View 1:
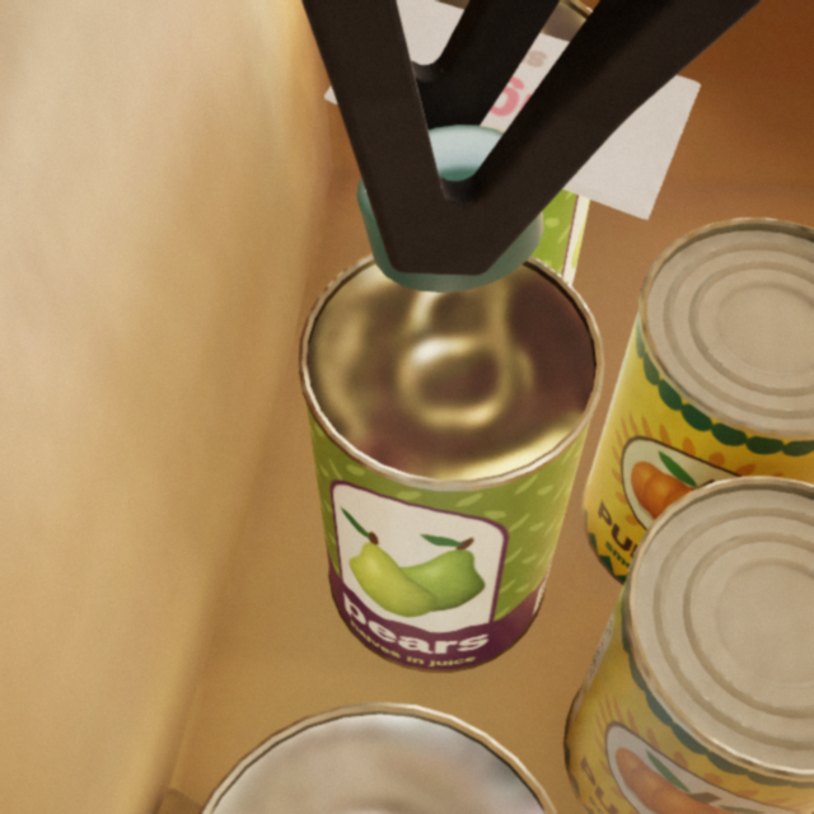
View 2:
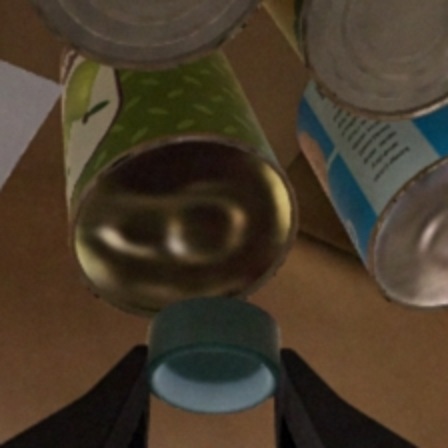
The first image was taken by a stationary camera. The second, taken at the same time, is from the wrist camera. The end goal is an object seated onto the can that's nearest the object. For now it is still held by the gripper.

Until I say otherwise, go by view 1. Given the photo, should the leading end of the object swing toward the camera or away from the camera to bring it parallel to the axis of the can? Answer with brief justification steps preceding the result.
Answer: If it were straight, the object would be seen about 41° from end-on
It's seen about 52° from end-on
Its tail end leans 52 - 41 = 11° away from the camera, so its leading end points toward the camera
Answer: Away
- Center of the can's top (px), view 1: (450, 357)
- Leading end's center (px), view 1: (456, 233)
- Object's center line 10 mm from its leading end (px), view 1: (446, 183)
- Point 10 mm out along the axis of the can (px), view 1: (452, 325)
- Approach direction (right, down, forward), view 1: [0.00, 0.53, 0.85]
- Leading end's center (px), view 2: (214, 336)
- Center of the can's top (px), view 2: (184, 233)
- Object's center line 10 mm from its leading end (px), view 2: (213, 376)
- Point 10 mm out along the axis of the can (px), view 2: (191, 259)
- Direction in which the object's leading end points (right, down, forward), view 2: [0.00, -0.72, 0.69]
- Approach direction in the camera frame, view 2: [-0.22, -0.59, 0.78]
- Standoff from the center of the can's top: 35.3 mm
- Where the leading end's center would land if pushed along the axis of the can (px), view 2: (186, 234)
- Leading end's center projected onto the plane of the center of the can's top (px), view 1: (449, 358)

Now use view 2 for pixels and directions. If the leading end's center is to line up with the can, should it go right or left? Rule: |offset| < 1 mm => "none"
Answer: none
